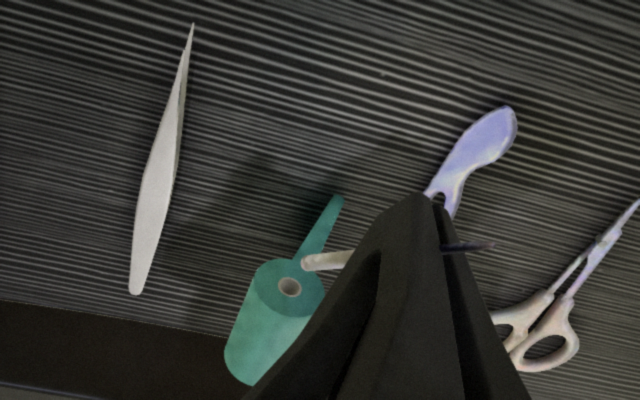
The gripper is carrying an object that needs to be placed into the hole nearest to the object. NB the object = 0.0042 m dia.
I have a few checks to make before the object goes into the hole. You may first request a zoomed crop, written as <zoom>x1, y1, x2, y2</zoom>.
<zoom>210, 140, 400, 330</zoom>
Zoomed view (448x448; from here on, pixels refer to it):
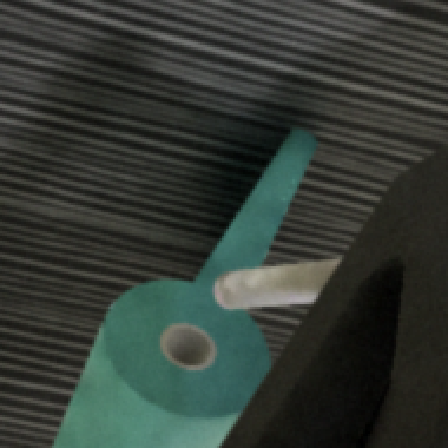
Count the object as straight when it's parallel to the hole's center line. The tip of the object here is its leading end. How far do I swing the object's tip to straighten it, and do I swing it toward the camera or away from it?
31°, toward the camera
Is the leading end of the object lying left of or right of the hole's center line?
right
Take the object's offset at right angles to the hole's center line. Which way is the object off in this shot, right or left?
It's off to the right.
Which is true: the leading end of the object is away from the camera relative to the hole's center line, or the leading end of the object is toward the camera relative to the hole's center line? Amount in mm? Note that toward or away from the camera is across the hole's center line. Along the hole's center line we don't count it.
away, 1.6 mm
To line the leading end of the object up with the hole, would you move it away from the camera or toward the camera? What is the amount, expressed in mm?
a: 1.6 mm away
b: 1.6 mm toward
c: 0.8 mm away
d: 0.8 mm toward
b
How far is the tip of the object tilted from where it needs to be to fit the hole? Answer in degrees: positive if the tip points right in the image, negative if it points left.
-21°
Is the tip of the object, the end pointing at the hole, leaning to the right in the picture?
No
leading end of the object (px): (228, 290)
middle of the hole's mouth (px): (188, 346)
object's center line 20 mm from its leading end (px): (313, 281)
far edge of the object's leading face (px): (239, 276)
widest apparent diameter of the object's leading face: 38 px
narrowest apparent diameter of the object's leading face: 34 px
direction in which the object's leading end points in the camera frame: [-0.44, 0.13, 0.89]
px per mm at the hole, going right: 8.8
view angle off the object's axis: 25°
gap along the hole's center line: 9.4 mm
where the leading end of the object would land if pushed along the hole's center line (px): (204, 342)
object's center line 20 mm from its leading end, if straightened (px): (287, 167)
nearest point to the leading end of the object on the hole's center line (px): (212, 294)
